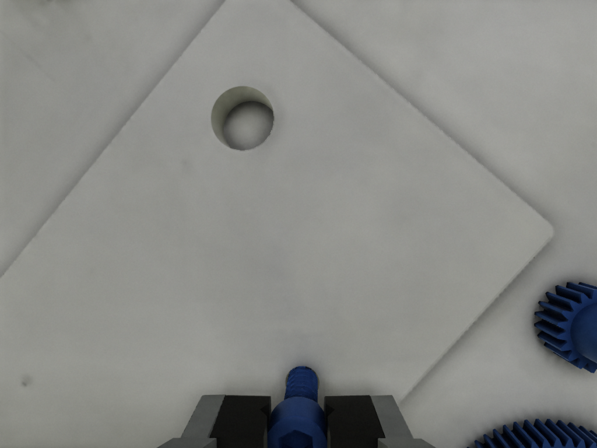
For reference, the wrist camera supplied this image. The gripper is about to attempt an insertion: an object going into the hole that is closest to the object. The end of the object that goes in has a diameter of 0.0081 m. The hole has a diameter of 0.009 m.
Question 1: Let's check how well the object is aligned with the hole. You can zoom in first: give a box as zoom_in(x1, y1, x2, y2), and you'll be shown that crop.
zoom_in(240, 328, 360, 448)
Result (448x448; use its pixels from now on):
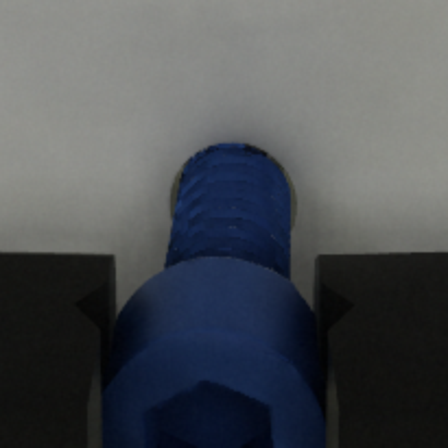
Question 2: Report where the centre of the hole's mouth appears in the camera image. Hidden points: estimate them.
(233, 205)
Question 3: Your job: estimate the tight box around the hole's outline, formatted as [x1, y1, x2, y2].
[171, 145, 294, 266]
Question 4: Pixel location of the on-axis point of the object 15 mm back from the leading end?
(223, 309)
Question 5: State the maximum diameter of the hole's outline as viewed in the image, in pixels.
125 px
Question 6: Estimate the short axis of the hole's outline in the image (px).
121 px
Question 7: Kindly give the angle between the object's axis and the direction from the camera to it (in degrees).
26 degrees
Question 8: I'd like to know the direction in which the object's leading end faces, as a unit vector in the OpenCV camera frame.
[0.06, -0.06, 1.00]
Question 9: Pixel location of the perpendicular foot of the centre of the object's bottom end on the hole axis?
(232, 207)
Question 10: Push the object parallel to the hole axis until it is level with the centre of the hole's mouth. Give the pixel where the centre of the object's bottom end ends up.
(234, 193)
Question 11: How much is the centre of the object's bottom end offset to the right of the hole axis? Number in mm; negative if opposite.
0.0
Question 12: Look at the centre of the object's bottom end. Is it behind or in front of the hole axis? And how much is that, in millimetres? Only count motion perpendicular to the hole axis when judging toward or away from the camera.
in front, 0.9 mm
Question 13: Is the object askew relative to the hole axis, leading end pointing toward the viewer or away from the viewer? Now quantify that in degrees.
toward, 1 degree
